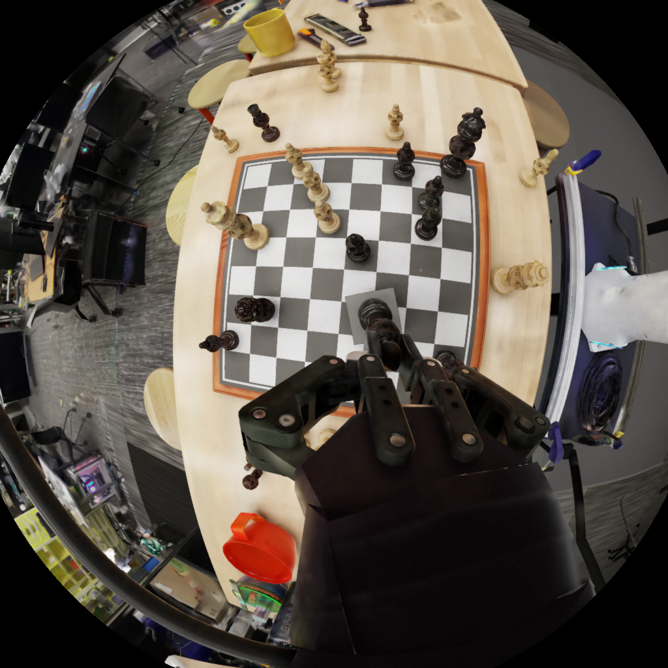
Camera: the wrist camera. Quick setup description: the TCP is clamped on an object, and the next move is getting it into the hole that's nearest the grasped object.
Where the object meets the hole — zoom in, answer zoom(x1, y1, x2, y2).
zoom(290, 230, 450, 390)
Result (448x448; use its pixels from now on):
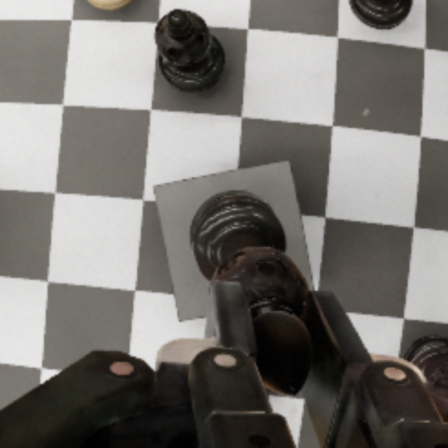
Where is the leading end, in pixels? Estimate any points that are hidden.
x=235, y=236
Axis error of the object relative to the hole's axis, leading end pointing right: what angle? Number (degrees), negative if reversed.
-8
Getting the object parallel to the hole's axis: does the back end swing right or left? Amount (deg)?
left, 8°
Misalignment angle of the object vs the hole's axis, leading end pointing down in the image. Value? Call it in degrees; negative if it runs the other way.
-20
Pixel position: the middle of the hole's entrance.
x=236, y=237
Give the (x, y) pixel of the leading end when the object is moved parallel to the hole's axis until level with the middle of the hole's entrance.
x=236, y=235
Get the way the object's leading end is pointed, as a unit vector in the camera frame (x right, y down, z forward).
[0.02, -0.42, 0.91]
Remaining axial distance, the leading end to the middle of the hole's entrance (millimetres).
Hard to tell from nearly end-on: about 18 to 45 mm. A side view would help.
